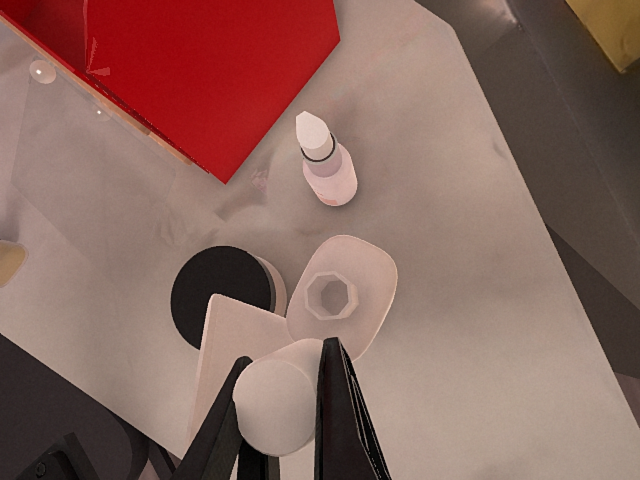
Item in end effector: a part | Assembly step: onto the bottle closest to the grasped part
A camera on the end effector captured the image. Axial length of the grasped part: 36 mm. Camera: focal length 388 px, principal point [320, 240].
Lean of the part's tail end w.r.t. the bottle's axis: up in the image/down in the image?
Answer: down

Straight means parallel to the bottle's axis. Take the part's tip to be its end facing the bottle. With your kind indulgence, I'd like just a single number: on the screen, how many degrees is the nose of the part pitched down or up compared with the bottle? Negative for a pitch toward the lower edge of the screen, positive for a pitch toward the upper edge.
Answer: +2°

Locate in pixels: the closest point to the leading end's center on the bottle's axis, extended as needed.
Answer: [318, 293]

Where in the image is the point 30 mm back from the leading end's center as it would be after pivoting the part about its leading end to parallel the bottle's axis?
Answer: [289, 395]

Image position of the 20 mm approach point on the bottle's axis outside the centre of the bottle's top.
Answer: [318, 293]

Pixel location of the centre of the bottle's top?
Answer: [327, 295]

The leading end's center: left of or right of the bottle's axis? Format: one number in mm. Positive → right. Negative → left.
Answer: -2.5

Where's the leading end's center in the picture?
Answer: [311, 376]

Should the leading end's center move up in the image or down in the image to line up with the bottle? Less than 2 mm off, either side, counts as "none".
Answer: up

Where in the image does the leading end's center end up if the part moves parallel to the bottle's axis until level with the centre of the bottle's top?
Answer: [321, 368]

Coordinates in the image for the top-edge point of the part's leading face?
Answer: [311, 338]

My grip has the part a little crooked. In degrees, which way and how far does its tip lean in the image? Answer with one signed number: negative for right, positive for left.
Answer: -4°

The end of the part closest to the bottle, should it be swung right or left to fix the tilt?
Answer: It should be swung left.

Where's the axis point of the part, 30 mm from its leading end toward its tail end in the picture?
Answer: [282, 400]

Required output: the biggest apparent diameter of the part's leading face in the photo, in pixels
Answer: 78 px

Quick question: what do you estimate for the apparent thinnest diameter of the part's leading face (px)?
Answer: 72 px

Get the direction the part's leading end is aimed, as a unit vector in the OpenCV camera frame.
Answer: [0.24, 0.13, 0.96]

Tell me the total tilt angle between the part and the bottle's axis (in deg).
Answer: 4 deg
